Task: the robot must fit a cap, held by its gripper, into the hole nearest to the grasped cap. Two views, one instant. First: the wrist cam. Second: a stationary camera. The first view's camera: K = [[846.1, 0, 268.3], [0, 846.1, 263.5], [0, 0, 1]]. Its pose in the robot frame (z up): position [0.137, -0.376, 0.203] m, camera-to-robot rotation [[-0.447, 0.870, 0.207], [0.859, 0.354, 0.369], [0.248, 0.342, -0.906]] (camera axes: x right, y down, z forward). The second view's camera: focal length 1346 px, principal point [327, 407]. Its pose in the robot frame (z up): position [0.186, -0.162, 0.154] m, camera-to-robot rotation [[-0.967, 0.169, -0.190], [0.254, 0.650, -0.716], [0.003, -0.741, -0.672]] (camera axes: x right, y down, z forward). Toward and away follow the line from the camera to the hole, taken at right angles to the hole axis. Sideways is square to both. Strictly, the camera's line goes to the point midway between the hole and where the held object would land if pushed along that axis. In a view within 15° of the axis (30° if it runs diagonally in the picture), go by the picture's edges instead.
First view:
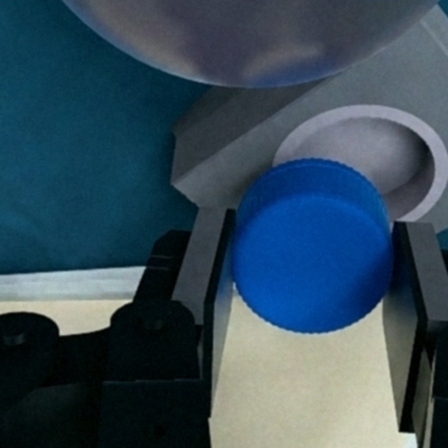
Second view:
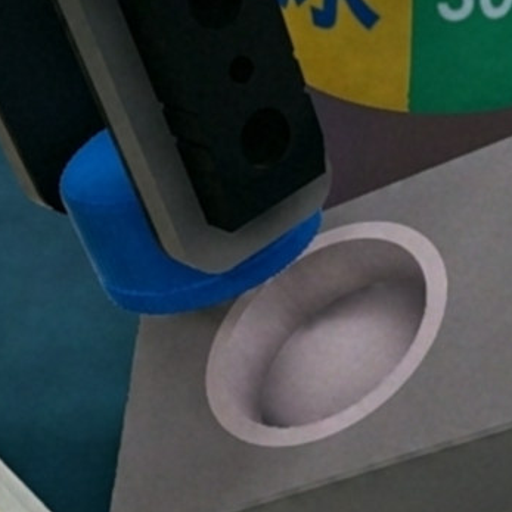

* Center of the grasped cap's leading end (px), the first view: [311, 228]
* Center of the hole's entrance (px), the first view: [359, 176]
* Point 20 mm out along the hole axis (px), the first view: [365, 244]
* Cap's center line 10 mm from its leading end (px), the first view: [311, 252]
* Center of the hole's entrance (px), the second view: [321, 329]
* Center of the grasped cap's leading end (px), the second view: [213, 247]
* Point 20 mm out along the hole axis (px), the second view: [242, 236]
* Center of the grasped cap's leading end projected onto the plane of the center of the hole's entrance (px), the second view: [271, 314]
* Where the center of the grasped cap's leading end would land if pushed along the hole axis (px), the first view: [310, 178]
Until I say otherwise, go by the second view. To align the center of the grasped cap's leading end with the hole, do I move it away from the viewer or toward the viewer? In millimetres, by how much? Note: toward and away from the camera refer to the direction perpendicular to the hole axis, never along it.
9.7 mm toward
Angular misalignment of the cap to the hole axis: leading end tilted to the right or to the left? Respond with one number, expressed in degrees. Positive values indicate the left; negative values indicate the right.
16
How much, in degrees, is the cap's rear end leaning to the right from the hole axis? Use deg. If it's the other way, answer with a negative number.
16
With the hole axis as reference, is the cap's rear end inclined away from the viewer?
Yes
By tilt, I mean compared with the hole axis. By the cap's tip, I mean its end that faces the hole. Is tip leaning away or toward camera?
toward
